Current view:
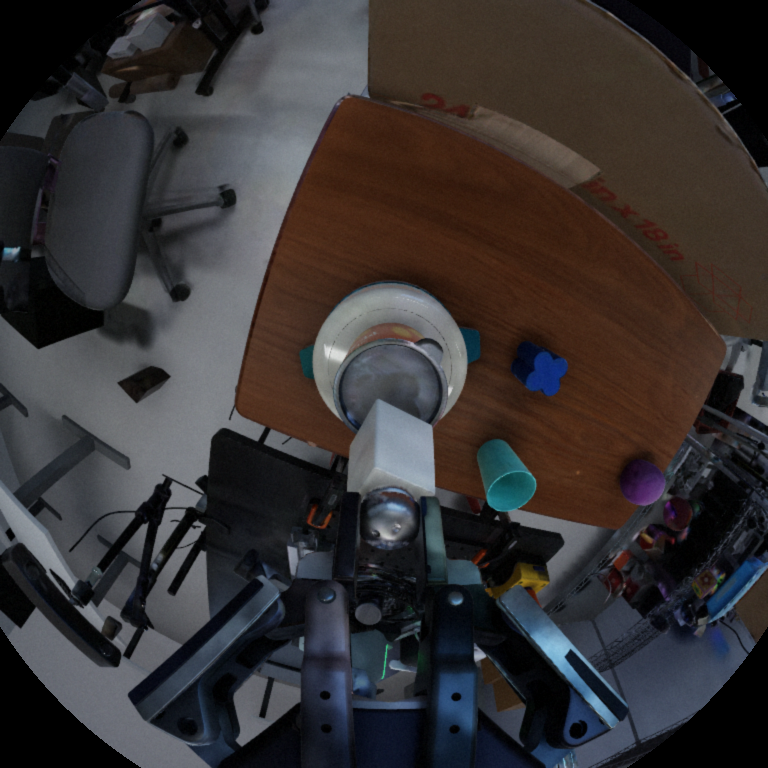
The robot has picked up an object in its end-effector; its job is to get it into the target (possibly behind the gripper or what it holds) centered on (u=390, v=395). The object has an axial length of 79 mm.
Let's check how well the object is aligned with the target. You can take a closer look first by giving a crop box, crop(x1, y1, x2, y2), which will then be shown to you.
crop(220, 280, 560, 620)
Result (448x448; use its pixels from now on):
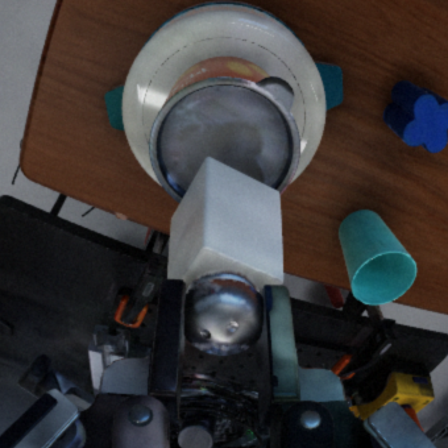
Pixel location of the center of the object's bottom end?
(224, 205)
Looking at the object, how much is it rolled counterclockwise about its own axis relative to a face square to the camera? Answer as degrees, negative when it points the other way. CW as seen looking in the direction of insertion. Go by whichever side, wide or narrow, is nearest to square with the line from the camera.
-28
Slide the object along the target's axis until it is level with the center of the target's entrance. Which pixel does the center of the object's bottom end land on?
(224, 198)
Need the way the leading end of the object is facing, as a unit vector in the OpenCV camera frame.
[0.02, -0.32, 0.95]
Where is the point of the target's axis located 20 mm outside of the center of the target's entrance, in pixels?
(224, 173)
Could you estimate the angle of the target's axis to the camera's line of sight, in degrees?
23
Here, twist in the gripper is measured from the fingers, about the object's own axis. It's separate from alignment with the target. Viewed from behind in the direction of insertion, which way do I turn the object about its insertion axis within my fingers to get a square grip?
Anticlockwise
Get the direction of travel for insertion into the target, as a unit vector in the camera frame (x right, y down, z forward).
[0.03, -0.35, 0.94]
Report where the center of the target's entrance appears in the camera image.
(224, 152)
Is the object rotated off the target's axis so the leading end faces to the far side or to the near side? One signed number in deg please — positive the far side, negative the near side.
2
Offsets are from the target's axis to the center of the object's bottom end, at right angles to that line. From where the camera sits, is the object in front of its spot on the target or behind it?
behind
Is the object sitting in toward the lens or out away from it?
out
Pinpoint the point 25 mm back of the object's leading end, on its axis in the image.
(224, 237)
